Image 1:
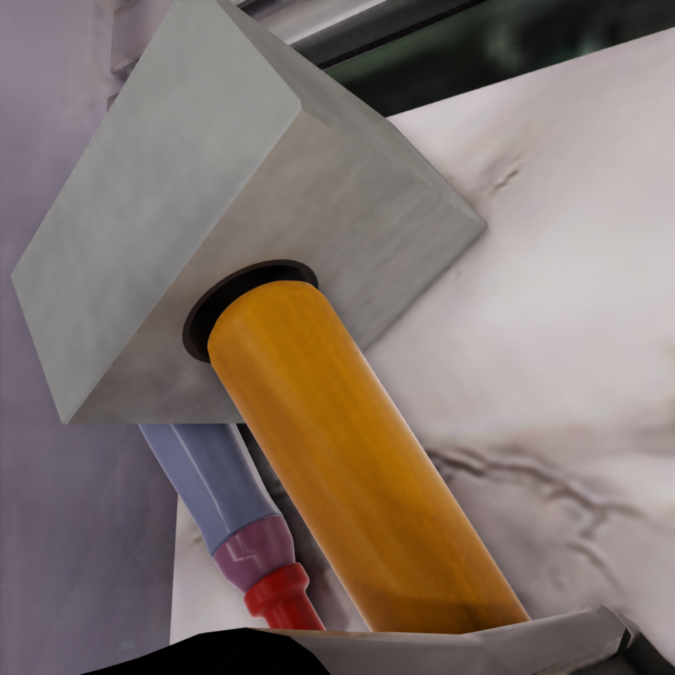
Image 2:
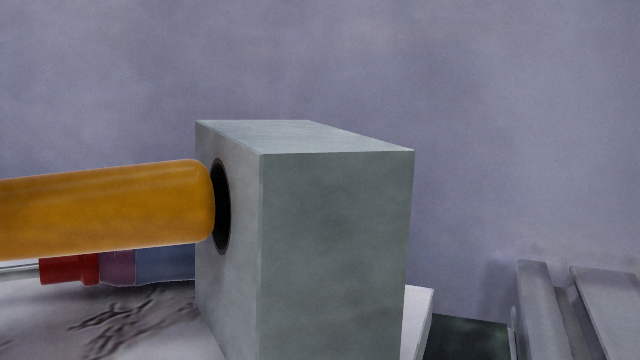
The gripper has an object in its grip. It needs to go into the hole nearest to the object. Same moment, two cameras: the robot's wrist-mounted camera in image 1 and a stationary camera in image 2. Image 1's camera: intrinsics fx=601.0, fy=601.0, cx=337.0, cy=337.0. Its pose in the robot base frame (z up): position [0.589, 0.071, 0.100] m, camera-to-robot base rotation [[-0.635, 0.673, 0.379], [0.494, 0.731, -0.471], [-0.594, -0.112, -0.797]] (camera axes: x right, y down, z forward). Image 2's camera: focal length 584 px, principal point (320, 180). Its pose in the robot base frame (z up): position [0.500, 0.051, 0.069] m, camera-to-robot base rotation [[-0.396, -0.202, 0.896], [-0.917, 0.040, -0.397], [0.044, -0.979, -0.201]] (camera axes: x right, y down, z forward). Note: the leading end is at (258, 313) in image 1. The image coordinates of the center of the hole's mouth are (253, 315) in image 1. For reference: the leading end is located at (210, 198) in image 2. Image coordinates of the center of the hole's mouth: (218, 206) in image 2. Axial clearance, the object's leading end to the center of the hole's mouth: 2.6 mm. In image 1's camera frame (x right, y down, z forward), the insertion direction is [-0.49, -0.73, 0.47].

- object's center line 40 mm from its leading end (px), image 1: (414, 565)
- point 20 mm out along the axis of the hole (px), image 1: (316, 420)
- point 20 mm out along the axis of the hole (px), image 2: (127, 211)
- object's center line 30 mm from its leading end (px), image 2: (64, 213)
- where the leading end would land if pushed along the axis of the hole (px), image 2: (221, 198)
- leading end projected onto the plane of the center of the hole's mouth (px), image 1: (251, 301)
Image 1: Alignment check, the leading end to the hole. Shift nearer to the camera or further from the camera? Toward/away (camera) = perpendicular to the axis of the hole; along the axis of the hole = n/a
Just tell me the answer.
further
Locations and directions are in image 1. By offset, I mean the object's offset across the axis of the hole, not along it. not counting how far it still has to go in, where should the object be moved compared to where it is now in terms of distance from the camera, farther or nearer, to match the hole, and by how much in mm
farther, 3.4 mm
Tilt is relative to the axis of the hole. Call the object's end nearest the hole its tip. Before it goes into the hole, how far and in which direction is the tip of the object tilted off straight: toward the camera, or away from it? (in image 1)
4° toward the camera
